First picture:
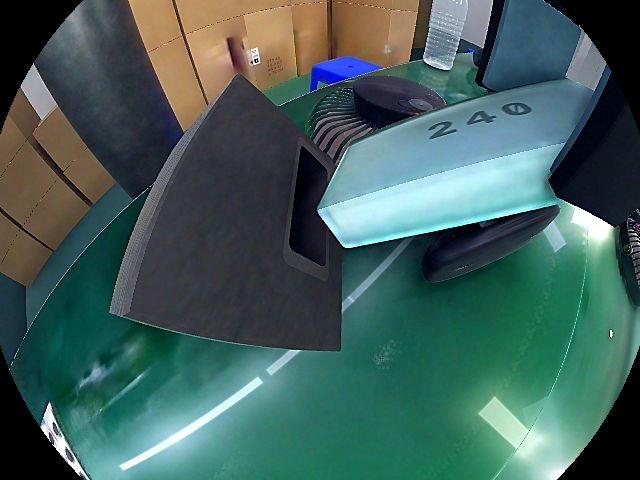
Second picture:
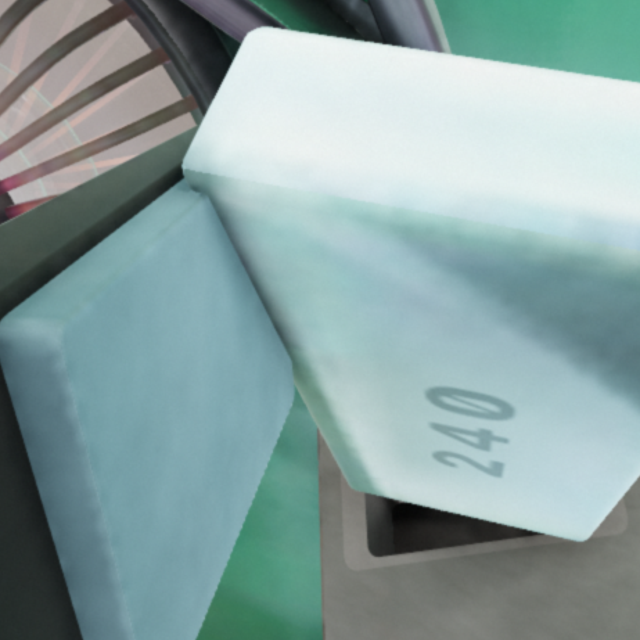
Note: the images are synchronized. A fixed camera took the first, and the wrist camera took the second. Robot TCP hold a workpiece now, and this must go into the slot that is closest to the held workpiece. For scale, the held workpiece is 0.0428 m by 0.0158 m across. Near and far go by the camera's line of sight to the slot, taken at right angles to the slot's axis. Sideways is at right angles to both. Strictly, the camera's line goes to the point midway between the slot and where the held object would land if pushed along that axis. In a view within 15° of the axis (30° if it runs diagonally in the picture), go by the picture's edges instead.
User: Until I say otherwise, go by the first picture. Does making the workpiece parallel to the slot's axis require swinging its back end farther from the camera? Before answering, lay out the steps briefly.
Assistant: Leading end at (346, 186)
50 mm back along its center line: (501, 140)
If it were straight, that would be at (495, 132)
The difference has a component of 3.7 px closer to the camera
At about 0.97 px/mm, that's 3.7 / 0.97 = 3.8 mm
Its back end leans asin(3.8 / 50) = 4° that way, so its leading end points farther from the camera
So: Yes
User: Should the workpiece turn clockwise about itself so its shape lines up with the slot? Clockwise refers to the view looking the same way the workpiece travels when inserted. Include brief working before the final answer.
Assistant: Across its leading end, its midline runs from (334, 167) to (358, 204)
Matched to the slot, that would run from (333, 172) to (358, 198)
So it's rolled about 19° clockwise
So: No
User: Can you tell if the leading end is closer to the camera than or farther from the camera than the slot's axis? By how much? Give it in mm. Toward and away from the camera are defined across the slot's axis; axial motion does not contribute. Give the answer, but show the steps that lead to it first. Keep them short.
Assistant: The first picture: leading end at (346, 186), slot at (312, 200)
The second picture: leading end at (473, 473), slot at (479, 495)
Let g be the gap along the axis, d the offset away from the first picture's camera, and s the offset downward in the first picture
s ≈ 0.3 mm
In the first picture it looks 12.2 mm out along the axis: 0.86 g + 0.51 d = 12.2
In the second picture it looks 3.8 mm out along the axis: 0.25 g + 0.77 d + 0.58 s = 3.8
Solving: g = 14.1 mm, d = 0.1 mm
So: Farther, 0.1 mm
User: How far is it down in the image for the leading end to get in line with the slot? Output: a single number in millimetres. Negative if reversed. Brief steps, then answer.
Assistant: Leading end at (346, 186), slot at (312, 200)
Gap along the axis ≈ 14.1 mm
Pushed straight in, it lands at (312, 201)
Its miss has a component of 0.9 px down in the image
Scale that way ≈ 2.81 px/mm
Offset = 0.9 / 2.81 = 0.3 mm
So: -0.3
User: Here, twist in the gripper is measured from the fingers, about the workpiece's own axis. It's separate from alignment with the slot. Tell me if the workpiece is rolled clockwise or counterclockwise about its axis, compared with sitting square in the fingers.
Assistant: Clockwise
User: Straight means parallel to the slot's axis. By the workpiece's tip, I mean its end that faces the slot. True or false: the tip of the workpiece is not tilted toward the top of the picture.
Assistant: False
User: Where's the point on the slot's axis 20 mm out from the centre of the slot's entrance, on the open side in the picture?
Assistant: (362, 179)
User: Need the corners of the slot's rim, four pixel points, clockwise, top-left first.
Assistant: (301, 144), (327, 170), (325, 268), (288, 248)
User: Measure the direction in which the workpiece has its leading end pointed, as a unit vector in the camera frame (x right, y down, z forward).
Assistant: [-0.79, 0.18, 0.59]
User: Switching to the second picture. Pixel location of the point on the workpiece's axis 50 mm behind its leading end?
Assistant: (480, 360)
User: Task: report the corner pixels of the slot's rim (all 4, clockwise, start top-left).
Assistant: (363, 466), (584, 434), (604, 525), (368, 558)
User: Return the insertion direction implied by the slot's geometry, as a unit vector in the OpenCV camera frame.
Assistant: [0.11, 0.48, 0.87]
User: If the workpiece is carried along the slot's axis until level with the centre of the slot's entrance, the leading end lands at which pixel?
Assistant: (479, 493)
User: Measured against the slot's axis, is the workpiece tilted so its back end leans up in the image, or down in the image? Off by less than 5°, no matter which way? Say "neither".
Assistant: neither
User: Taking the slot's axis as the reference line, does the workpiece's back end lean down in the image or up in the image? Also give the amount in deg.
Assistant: 0°
